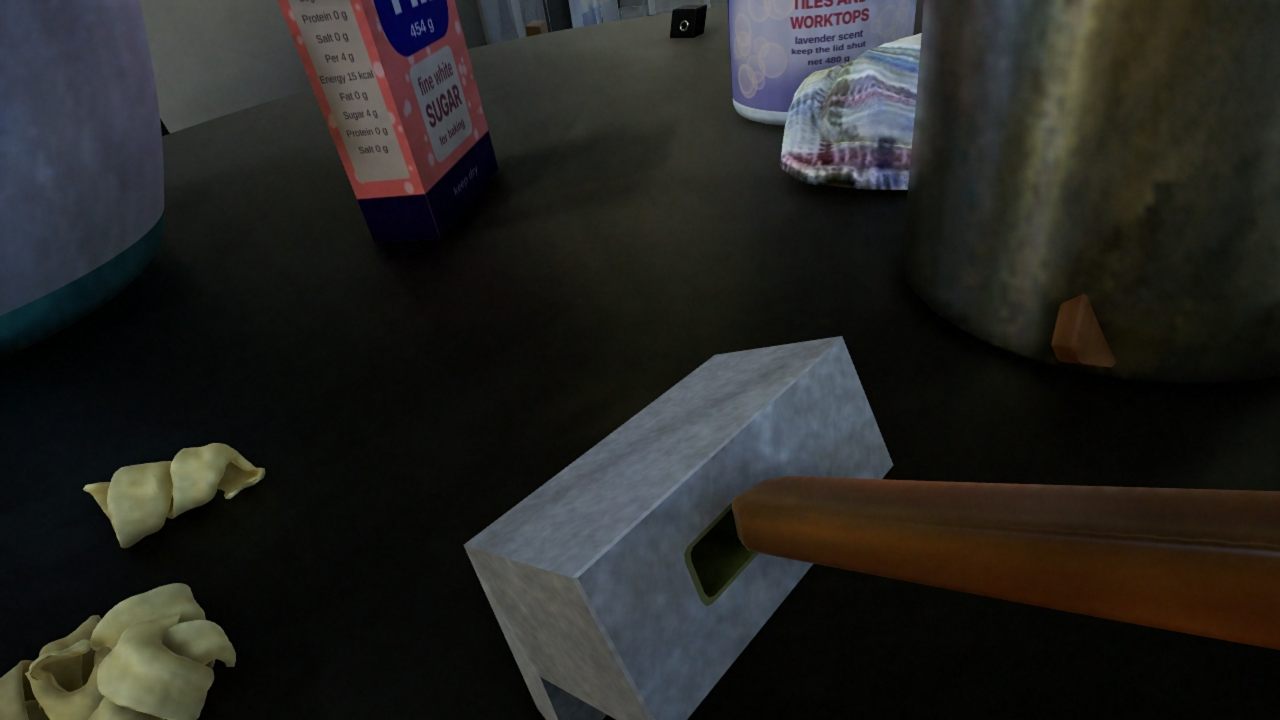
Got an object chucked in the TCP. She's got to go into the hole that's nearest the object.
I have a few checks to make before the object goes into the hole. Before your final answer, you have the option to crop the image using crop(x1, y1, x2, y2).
crop(540, 190, 1070, 720)
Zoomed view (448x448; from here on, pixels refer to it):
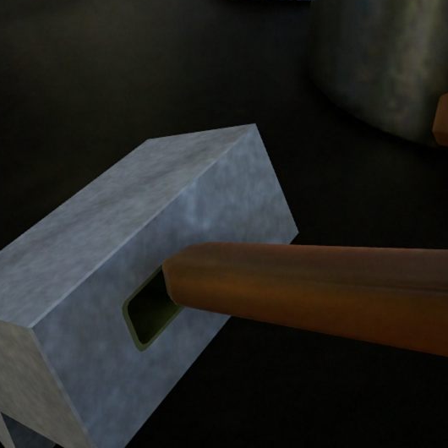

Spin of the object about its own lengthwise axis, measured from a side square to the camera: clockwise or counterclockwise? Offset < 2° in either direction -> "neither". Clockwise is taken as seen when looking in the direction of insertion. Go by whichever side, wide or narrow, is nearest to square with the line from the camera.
Counterclockwise

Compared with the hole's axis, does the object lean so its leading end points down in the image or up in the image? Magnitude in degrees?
Up, 1°

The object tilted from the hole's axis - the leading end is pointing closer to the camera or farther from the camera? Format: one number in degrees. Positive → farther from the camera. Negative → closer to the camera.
-1

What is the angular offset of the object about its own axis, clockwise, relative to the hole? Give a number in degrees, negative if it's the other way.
12

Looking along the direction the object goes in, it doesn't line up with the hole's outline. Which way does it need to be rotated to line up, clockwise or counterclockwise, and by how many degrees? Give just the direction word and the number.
counterclockwise 12

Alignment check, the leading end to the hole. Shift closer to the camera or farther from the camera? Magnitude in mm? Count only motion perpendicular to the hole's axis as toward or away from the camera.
Farther, 3 mm

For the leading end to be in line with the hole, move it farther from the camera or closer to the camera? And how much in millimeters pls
Farther, 3 mm
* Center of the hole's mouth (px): [157, 302]
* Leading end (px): [177, 270]
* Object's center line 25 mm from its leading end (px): [328, 289]
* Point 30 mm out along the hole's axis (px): [326, 332]
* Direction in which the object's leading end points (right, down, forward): [-0.62, 0.08, 0.78]

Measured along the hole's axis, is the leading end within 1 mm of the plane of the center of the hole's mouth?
No
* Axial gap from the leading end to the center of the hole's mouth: 6 mm
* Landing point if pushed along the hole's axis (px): [150, 267]
